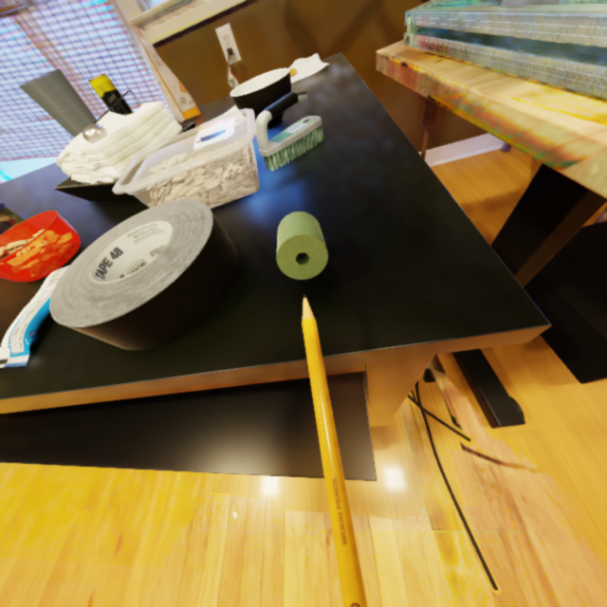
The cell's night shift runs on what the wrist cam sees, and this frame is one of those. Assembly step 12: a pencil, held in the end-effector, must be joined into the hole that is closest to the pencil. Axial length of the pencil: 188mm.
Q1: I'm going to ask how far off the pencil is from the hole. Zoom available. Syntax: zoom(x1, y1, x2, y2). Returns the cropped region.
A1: zoom(250, 240, 360, 350)
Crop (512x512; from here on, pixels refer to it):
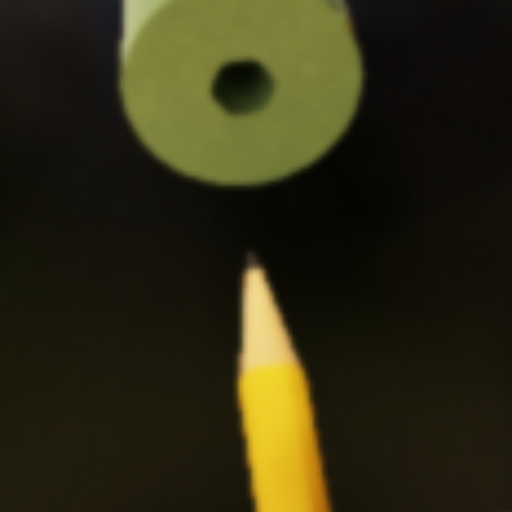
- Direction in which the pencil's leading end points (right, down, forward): [-0.14, -0.88, 0.46]
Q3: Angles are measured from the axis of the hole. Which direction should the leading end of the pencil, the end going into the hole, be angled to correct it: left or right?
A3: right
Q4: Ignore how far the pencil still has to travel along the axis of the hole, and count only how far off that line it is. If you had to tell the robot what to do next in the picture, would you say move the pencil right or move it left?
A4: I'd say move it right.
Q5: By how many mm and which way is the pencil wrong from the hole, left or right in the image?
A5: 2 mm left
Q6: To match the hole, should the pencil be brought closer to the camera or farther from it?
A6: Closer
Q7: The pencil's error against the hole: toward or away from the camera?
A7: Away
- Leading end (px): x=250, y=252
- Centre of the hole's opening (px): x=243, y=87
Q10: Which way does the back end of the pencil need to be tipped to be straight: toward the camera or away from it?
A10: The back end needs to be tipped toward the camera.
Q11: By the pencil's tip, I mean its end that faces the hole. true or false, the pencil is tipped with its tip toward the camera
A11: true
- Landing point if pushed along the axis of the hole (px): x=234, y=112
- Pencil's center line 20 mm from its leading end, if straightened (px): x=263, y=368
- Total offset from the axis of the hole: 4 mm
